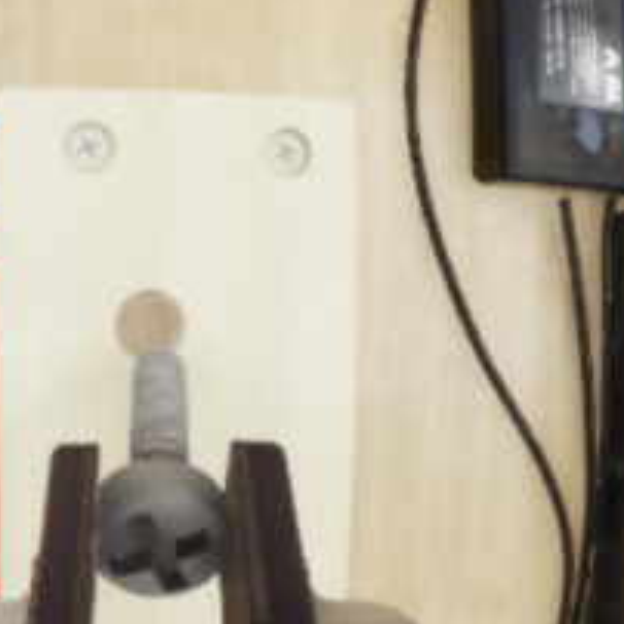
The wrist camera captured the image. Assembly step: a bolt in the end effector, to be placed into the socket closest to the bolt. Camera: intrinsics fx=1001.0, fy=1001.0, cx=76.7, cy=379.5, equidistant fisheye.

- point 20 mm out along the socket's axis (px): (173,330)
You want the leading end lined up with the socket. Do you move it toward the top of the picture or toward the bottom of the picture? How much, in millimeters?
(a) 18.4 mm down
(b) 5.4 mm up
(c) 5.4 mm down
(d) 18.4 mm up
b
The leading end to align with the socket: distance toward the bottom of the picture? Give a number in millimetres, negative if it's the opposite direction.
-5.4
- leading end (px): (160,358)
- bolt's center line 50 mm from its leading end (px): (157,553)
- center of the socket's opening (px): (150,325)
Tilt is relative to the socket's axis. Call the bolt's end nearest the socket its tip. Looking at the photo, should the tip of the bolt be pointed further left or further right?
It should be pointed further left.
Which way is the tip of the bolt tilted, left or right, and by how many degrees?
Right, 10 degrees
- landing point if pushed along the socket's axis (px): (150,354)
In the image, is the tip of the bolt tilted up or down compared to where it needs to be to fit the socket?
up
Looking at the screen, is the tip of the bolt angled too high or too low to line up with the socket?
Too high
